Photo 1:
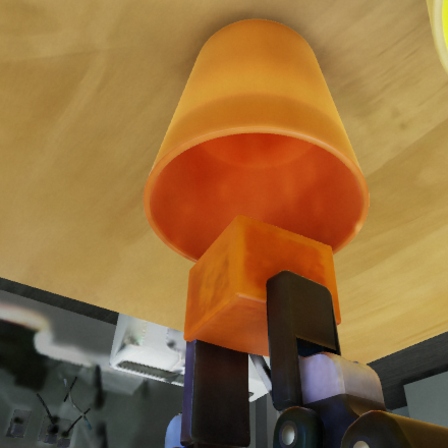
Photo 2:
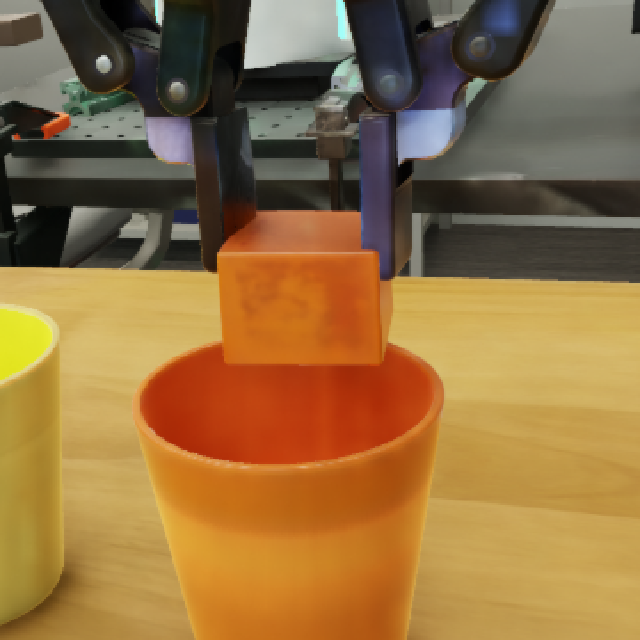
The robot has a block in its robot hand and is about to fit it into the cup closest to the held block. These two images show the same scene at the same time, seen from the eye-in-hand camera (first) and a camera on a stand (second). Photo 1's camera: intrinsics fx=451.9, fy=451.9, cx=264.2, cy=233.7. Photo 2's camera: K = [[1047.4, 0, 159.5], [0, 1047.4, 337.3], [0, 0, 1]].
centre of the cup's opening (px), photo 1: (256, 215)
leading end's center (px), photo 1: (258, 258)
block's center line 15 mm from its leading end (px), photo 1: (259, 296)
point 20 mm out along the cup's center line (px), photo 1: (257, 262)
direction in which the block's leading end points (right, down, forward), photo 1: [-0.04, -0.80, 0.60]
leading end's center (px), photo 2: (312, 337)
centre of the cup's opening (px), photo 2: (284, 390)
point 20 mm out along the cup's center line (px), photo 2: (279, 316)
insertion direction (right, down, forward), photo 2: [0.11, 0.92, 0.38]
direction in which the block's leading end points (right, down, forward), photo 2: [0.10, 0.93, 0.36]
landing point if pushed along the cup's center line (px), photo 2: (314, 383)
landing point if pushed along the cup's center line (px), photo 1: (257, 229)

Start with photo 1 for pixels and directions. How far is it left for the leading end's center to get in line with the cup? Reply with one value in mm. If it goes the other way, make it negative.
0

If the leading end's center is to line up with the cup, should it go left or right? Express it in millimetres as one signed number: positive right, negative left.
0

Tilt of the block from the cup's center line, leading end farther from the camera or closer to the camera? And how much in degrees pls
1 degree closer

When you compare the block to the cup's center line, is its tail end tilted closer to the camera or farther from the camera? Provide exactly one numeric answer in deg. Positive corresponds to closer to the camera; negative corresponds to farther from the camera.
-1

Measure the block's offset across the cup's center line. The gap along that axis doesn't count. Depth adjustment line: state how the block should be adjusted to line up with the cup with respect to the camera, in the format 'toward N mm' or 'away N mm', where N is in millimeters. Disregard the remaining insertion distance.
toward 8 mm

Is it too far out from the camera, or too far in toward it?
Too far out from the camera, 8 mm.

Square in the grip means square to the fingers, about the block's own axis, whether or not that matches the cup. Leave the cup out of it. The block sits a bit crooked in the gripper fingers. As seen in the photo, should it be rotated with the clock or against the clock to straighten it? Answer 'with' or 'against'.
with

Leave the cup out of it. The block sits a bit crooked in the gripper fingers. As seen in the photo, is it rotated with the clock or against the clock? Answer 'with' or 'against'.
against
